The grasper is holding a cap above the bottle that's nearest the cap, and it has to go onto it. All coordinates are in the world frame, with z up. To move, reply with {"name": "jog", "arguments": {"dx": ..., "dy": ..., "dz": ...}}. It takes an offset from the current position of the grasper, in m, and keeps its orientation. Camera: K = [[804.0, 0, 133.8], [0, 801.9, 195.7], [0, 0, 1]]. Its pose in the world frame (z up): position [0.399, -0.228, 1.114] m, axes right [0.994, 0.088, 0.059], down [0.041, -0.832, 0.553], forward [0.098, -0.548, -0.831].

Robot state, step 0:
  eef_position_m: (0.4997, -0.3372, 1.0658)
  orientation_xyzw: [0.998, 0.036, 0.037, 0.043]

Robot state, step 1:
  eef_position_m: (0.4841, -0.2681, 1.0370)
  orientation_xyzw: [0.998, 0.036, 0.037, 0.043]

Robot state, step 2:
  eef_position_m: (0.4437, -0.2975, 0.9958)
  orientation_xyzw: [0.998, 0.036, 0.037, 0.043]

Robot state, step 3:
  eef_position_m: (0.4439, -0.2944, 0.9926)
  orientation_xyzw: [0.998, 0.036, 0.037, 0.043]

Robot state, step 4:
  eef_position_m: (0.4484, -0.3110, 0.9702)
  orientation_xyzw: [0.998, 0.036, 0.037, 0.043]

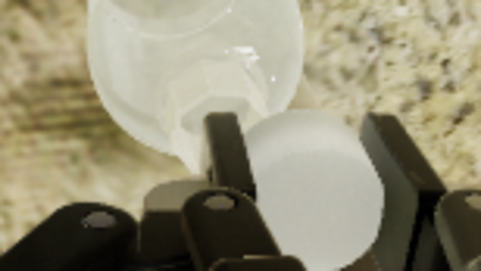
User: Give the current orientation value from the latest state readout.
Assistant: [0.998, 0.036, 0.037, 0.043]

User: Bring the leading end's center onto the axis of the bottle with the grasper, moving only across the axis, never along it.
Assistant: {"name": "jog", "arguments": {"dx": -0.0125, "dy": -0.0021, "dz": 0.0000}}

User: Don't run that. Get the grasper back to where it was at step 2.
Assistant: {"name": "jog", "arguments": {"dx": -0.0047, "dy": 0.0135, "dz": 0.0256}}
